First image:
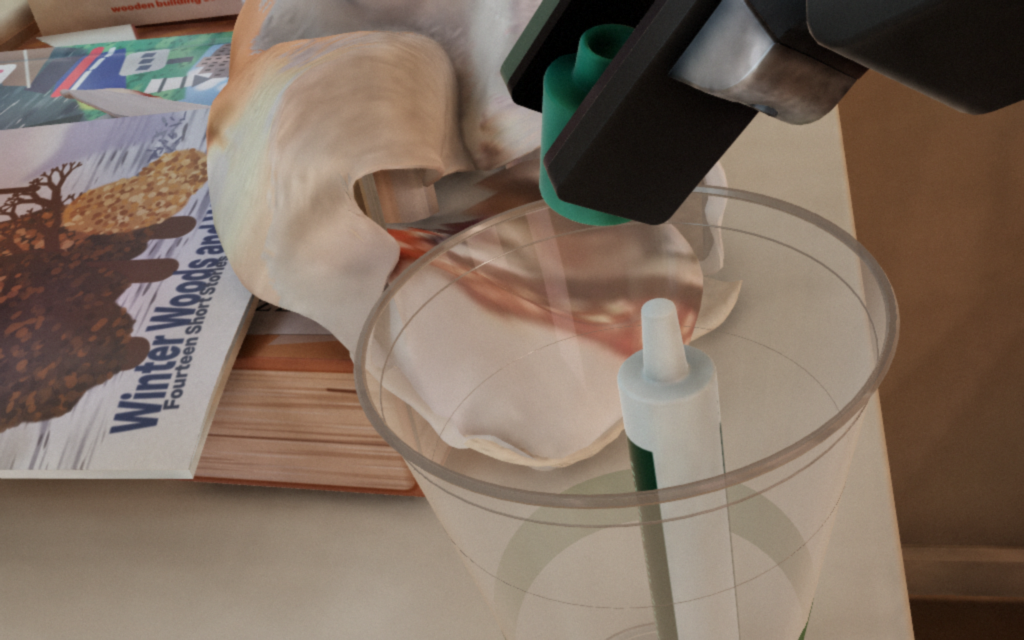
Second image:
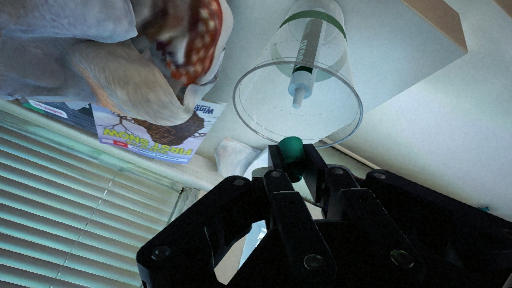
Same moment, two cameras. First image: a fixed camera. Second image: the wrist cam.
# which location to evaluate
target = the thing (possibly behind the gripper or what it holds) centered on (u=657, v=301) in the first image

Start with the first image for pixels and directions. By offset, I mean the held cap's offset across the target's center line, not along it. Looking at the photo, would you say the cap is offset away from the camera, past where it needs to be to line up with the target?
No

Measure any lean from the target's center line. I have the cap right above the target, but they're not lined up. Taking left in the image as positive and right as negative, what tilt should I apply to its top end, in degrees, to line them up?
12°

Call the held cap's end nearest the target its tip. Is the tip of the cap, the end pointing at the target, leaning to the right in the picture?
No

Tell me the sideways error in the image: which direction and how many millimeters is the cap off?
Left, 7.9 mm

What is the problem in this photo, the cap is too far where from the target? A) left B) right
A

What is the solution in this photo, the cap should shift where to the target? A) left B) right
B

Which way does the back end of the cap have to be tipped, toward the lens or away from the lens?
Away from the lens

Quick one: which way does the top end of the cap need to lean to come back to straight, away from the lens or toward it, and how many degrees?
Away from the lens, 12°
